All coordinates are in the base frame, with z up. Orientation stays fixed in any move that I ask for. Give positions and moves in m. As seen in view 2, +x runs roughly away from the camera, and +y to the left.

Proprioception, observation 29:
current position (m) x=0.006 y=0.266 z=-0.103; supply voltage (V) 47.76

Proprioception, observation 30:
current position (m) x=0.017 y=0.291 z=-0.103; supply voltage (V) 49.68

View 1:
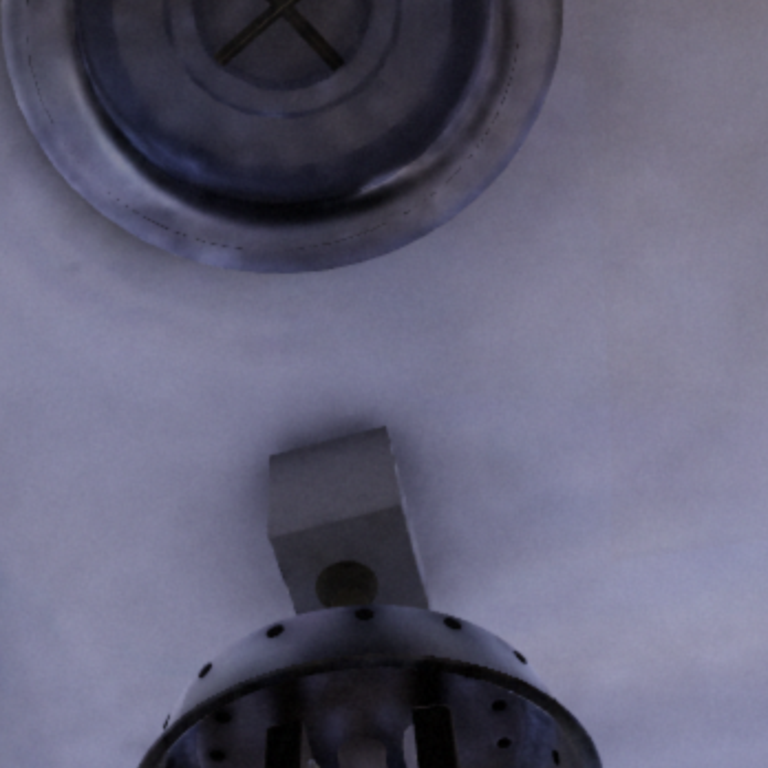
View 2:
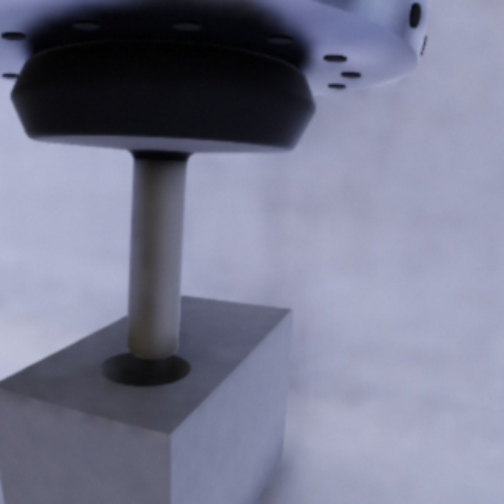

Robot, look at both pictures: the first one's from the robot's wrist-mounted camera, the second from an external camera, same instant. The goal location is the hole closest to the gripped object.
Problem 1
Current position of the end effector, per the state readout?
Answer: x=0.017 y=0.291 z=-0.103
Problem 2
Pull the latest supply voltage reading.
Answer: 49.68 V
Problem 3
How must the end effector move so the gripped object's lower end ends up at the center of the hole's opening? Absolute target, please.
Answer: x=0.015 y=0.292 z=-0.104
